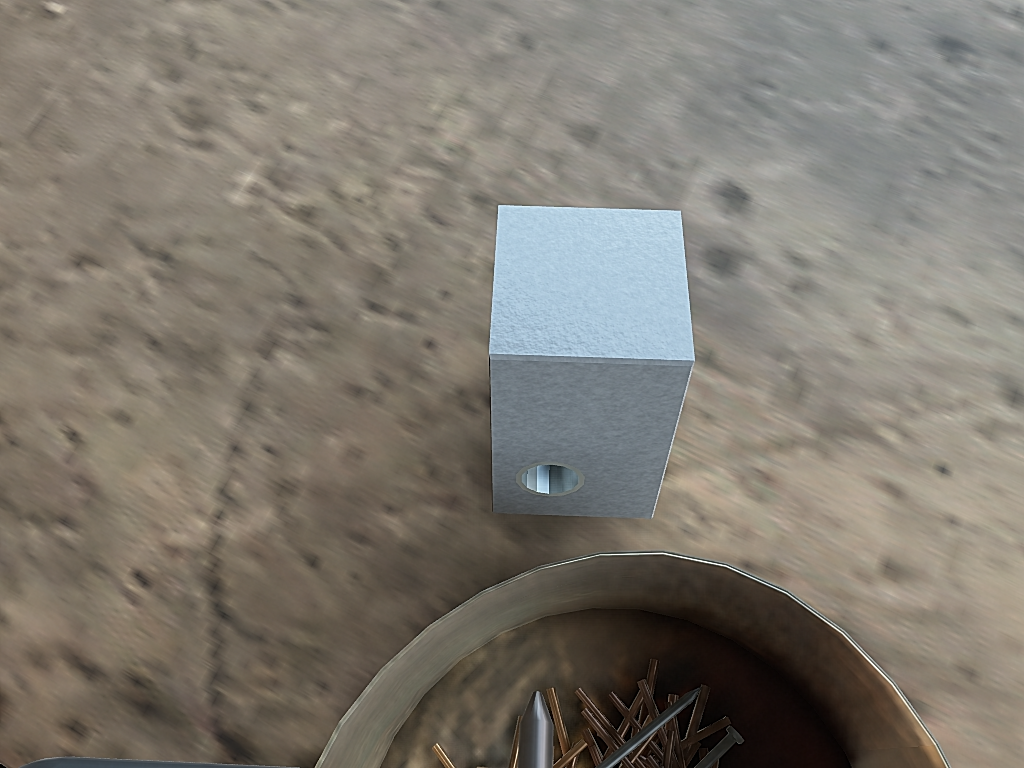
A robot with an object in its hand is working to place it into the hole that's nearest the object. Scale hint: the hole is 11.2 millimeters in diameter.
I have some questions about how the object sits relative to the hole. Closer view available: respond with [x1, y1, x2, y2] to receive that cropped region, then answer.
[240, 278, 730, 768]
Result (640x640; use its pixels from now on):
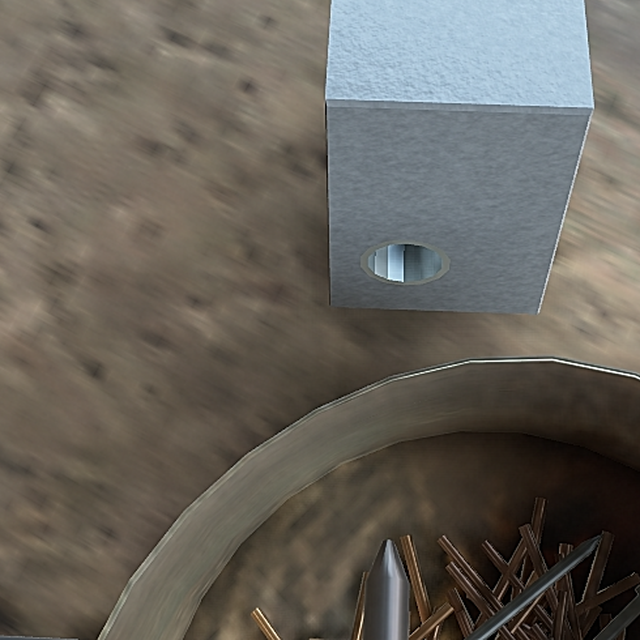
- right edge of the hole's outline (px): (443, 264)
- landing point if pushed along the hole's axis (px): (394, 279)
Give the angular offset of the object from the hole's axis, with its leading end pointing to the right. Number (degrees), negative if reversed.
1
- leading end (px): (388, 541)
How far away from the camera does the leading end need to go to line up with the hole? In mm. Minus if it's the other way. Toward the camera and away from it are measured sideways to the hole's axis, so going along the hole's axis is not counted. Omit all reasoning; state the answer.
-4.9
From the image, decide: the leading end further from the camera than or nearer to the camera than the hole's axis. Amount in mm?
4.9 mm further
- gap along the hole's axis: 40.0 mm
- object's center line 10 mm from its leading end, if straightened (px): (386, 619)
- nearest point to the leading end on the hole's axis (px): (401, 529)
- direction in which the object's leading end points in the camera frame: [0.05, -0.80, 0.60]
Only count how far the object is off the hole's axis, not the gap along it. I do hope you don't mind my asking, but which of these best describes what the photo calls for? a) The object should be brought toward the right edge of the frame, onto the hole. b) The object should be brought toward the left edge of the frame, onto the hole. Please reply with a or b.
a
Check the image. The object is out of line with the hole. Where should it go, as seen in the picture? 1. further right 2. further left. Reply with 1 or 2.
1
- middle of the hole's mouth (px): (405, 263)
